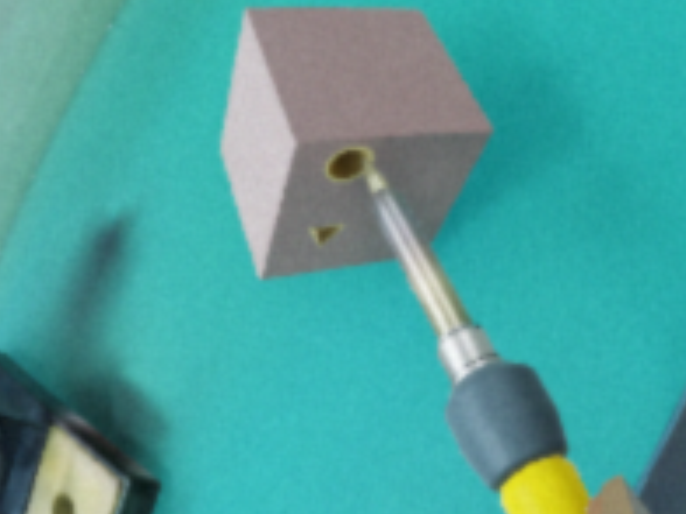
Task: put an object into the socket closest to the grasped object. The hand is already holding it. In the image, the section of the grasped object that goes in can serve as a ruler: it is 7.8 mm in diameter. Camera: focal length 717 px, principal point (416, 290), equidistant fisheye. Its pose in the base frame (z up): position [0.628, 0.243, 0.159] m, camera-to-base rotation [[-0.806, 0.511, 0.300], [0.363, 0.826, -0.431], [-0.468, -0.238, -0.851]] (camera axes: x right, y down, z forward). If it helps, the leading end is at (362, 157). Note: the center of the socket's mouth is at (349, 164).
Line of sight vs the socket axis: 53°
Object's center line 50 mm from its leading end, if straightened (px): (440, 332)
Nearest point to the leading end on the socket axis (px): (350, 167)
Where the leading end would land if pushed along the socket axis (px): (361, 154)
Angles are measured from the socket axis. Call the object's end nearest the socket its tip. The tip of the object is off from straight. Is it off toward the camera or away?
away
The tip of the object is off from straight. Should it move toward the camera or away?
toward
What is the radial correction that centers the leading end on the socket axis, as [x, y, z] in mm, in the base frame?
[4.1, 0.0, -0.4]
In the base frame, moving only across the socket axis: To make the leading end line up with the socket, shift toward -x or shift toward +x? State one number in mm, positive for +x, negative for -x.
4.1
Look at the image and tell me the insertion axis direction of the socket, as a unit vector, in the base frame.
[0.00, -1.00, 0.00]
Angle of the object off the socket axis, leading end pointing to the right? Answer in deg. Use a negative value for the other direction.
-3
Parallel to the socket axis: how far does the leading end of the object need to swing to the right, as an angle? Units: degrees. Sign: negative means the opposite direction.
3
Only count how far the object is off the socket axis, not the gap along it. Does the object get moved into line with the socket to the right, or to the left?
left
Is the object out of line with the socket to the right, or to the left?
right
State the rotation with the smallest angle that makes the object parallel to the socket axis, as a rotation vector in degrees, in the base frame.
[-6, 0, -5]
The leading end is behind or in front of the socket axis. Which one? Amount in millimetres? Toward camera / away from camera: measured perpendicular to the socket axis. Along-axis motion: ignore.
In front, 1.7 mm
